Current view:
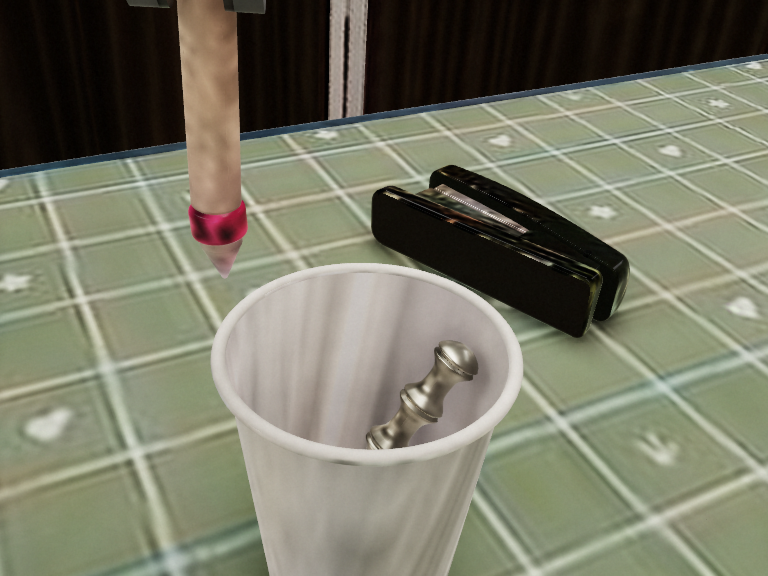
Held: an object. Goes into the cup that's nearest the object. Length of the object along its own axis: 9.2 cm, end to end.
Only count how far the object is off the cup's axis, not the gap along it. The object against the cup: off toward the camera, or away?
away

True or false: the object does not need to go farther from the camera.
True

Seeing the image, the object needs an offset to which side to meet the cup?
The right

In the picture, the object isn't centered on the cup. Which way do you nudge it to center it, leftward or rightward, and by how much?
Rightward, 33 mm

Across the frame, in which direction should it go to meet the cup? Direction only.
right
